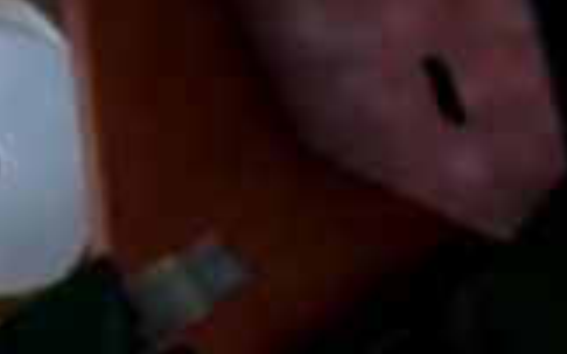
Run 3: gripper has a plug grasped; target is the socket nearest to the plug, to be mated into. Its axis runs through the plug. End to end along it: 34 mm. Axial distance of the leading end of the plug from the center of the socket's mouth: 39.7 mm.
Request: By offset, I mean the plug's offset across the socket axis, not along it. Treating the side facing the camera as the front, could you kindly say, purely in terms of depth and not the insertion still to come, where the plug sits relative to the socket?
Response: In front of it

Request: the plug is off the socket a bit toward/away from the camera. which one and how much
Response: toward, 4.5 mm

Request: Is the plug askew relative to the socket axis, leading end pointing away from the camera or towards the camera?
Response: Towards

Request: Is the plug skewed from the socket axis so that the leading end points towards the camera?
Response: Yes

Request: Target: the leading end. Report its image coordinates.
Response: (231, 252)

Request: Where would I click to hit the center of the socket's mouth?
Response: (444, 91)

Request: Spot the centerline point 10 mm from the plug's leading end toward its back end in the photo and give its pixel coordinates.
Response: (172, 293)

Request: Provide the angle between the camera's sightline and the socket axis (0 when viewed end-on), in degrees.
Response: 64.0°

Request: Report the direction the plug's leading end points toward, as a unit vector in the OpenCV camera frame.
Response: [0.80, -0.56, -0.19]

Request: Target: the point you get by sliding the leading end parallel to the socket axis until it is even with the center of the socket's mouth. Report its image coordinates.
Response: (464, 92)

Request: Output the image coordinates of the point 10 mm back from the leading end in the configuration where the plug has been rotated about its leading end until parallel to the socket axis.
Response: (171, 293)
